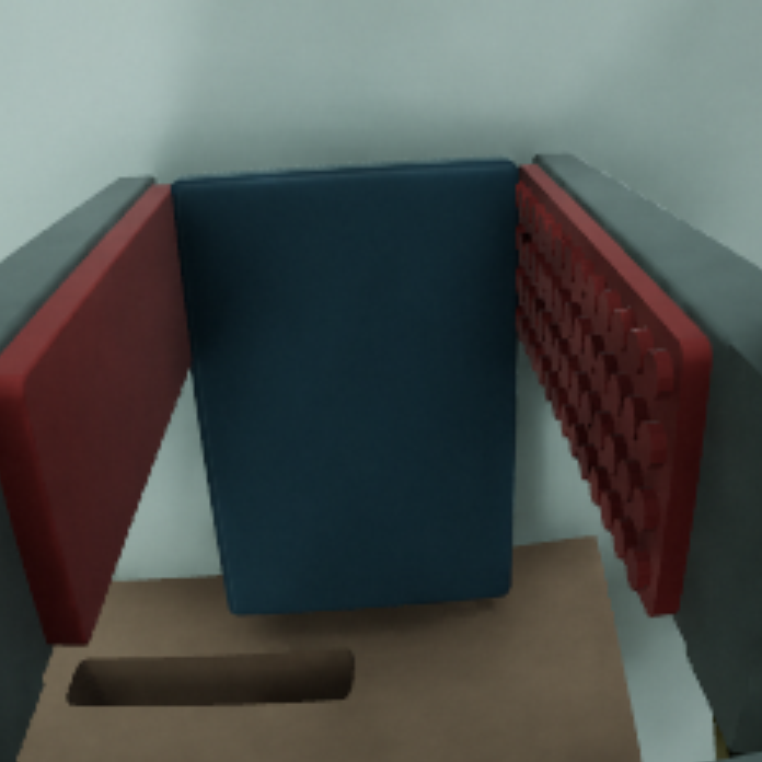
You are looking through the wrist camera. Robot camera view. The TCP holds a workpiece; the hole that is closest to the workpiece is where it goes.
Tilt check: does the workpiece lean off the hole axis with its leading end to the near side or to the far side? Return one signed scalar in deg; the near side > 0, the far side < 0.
+4

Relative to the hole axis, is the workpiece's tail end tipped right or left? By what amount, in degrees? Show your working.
Leading end at [370, 601]
50 mm back along its center line: [349, 267]
If it were straight, that would be at [288, 294]
The difference has a component of 71.4 px right
At about 8.59 px/mm, that's 71.4 / 8.59 = 8.3 mm
Its tail end leans asin(8.3 / 50) = 10° that way, so its leading end points left
=> 10° right

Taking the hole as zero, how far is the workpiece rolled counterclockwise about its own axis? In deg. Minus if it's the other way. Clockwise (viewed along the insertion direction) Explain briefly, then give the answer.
Across its leading end, its midline runs from [229, 609] to [509, 589]
Matched to the hole, that would run from [231, 599] to [511, 599]
So it's rolled about 7° counterclockwise
=> +7
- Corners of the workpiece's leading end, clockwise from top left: [231, 598], [506, 578], [512, 600], [228, 620]
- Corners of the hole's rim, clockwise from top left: [79, 658], [355, 647], [352, 699], [62, 705]
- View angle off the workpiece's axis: 50°
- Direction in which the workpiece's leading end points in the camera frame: [0.05, 0.94, 0.34]
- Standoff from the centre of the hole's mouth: 6.6 mm
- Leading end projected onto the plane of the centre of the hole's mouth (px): [378, 631]
